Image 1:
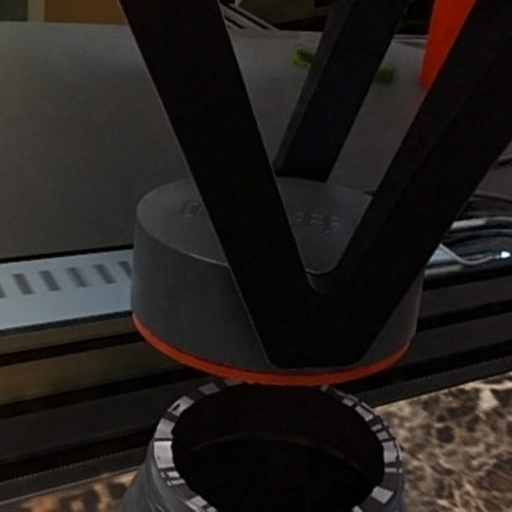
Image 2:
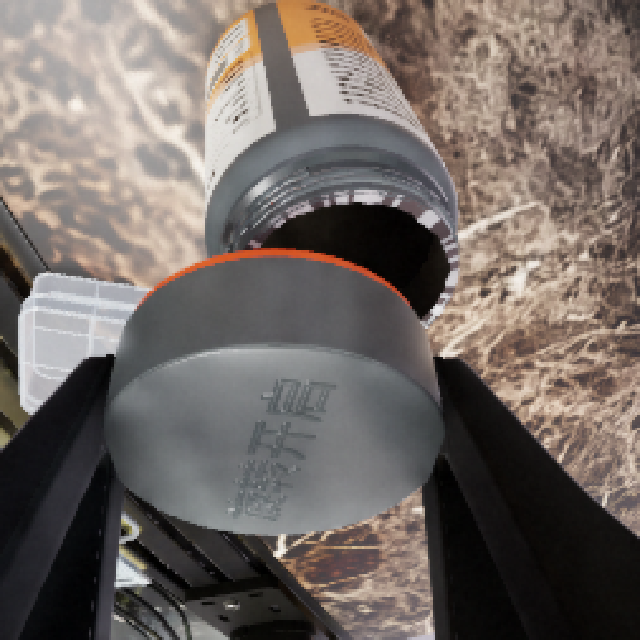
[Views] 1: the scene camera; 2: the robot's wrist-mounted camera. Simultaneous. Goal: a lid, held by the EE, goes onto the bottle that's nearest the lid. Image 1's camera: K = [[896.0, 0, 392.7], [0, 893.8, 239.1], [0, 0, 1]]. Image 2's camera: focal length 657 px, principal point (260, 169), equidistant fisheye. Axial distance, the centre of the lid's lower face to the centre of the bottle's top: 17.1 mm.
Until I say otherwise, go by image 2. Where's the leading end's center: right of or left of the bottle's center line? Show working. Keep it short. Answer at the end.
Leading end at (273, 365), bottle at (348, 287)
Gap along the axis ≈ 17.1 mm
Pushed straight on, it lands at (266, 296)
Its miss has a component of 82.0 px left
Scale that way ≈ 5.44 px/mm
Offset = 82.0 / 5.44 = 15.1 mm
So: Left
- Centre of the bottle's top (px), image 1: (281, 444)
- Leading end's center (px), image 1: (275, 316)
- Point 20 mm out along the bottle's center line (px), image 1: (296, 348)
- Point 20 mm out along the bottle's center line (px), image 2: (368, 368)
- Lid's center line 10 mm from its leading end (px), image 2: (273, 413)
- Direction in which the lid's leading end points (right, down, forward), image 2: [0.02, -0.52, 0.85]
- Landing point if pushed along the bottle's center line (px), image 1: (264, 393)
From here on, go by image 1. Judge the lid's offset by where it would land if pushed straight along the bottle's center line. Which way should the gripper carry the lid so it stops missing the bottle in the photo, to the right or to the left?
It should carry it to the right.
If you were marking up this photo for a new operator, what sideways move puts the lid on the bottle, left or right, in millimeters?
Right, 4.5 mm
